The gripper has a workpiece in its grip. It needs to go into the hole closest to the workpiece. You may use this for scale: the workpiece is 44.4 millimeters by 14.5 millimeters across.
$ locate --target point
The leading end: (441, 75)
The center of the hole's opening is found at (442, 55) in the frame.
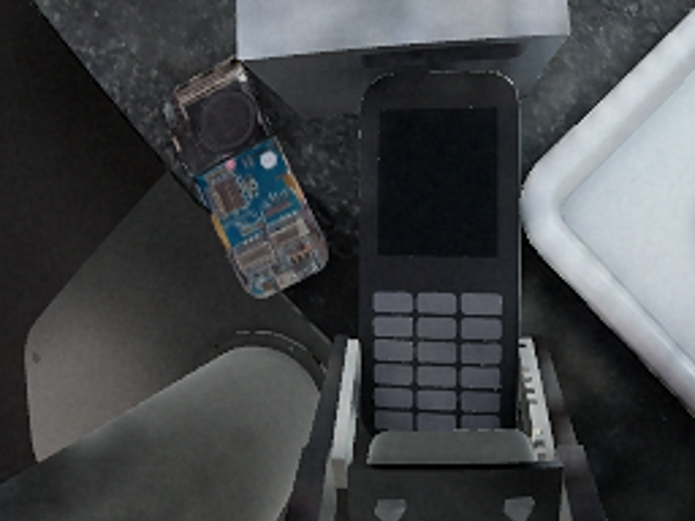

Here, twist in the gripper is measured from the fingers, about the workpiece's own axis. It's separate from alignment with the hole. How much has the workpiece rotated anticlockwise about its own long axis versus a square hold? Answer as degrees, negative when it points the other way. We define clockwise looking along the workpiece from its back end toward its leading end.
9
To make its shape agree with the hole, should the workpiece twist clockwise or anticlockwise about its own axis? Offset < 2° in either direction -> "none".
Clockwise
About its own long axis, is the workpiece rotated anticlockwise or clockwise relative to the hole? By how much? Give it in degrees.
8° anticlockwise
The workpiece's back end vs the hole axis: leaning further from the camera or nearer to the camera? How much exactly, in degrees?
0°
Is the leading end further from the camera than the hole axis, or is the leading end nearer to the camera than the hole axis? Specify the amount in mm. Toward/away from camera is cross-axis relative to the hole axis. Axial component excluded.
Can't tell exactly from this view: somewhere between 6.0 mm nearer and 7.0 mm further. I'd look again from closer, or from another side.
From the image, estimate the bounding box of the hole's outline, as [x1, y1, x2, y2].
[354, 41, 530, 69]
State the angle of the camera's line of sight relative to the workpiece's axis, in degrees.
77
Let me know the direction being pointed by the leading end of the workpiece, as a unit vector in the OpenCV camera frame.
[0.01, -1.00, 0.05]
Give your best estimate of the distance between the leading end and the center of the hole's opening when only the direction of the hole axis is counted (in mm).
5.0
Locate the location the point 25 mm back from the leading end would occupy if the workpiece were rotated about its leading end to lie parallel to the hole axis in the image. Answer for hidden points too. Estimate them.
(448, 163)
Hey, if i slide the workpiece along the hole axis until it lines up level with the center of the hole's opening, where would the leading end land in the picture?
(440, 58)
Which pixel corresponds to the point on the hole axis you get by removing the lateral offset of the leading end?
(443, 72)
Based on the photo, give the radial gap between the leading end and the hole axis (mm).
3.6
